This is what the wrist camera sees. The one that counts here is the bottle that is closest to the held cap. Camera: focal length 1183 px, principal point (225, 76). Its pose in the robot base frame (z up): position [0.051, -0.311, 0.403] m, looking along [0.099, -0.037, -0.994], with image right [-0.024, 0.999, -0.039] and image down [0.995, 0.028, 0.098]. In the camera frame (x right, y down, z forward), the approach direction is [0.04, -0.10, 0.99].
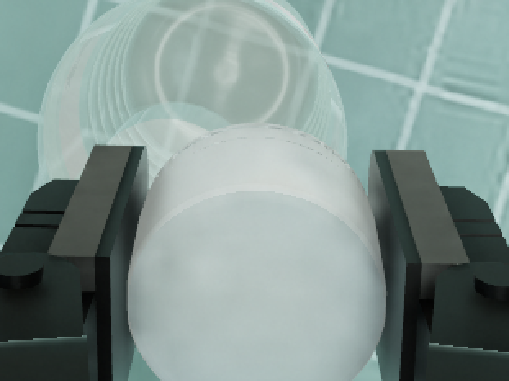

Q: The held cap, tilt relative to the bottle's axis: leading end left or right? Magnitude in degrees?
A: 0°
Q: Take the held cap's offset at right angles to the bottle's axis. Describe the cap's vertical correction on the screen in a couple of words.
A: Move it down
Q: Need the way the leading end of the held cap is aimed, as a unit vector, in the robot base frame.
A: [-0.22, -0.01, -0.97]
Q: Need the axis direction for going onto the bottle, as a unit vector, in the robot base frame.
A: [0.00, 0.00, -1.00]
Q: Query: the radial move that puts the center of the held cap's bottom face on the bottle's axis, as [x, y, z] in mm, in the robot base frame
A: [2.5, -14.7, 0.0]
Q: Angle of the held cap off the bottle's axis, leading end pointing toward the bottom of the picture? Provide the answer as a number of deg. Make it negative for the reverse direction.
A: -13
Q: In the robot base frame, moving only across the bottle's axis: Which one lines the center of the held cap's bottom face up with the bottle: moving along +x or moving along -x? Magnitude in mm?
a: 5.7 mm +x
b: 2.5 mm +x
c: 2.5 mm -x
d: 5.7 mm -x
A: b
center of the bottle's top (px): (166, 200)
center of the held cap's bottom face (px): (256, 229)
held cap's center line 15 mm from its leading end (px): (256, 284)
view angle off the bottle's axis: 13°
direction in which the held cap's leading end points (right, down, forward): [0.03, -0.32, 0.95]
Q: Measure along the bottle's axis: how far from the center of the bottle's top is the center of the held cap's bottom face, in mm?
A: Hard to tell from nearly end-on: probably 17 to 37 mm. A look from the side would settle it.
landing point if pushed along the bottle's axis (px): (259, 188)
